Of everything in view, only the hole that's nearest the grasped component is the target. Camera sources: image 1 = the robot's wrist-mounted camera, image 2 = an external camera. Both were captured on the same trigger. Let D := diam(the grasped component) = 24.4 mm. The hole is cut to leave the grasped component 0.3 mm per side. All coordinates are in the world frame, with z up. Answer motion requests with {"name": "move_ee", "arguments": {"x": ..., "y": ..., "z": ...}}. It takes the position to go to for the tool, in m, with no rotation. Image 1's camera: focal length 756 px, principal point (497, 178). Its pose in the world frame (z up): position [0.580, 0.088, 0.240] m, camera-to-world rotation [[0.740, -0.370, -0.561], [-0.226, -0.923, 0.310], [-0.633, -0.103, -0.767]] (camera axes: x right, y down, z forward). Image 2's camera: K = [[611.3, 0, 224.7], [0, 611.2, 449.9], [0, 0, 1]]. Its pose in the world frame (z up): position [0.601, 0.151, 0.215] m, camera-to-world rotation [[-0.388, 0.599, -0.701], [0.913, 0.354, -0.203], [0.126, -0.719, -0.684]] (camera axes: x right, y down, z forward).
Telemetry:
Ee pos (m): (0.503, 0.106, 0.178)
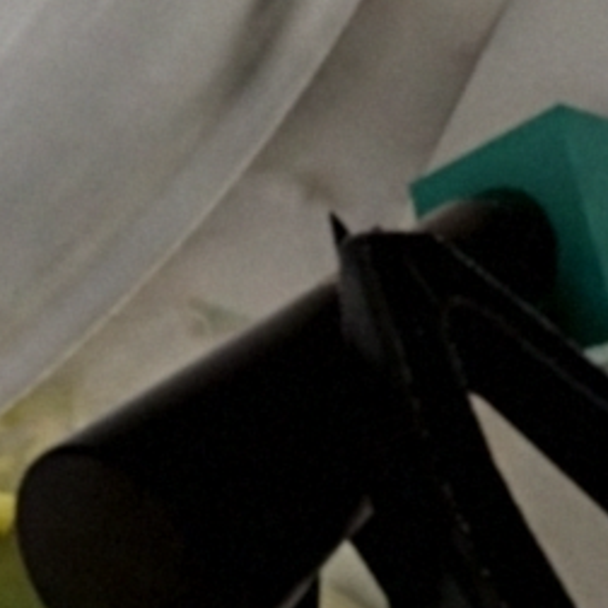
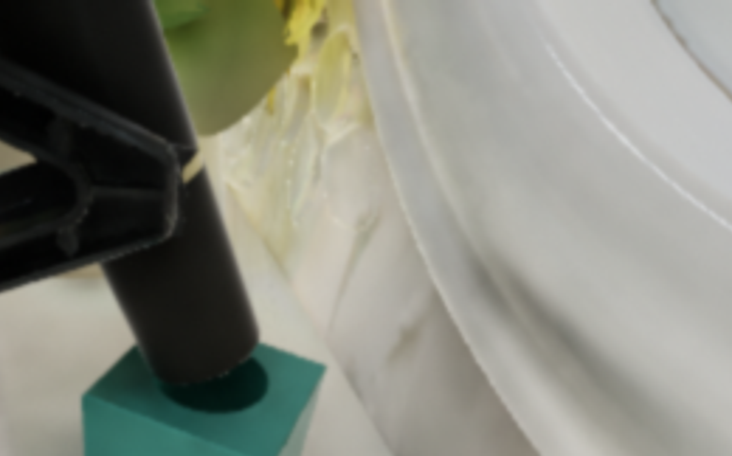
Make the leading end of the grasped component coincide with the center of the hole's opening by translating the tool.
{"name": "move_ee", "arguments": {"x": 0.503, "y": 0.108, "z": 0.172}}
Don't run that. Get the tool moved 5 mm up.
{"name": "move_ee", "arguments": {"x": 0.503, "y": 0.106, "z": 0.183}}
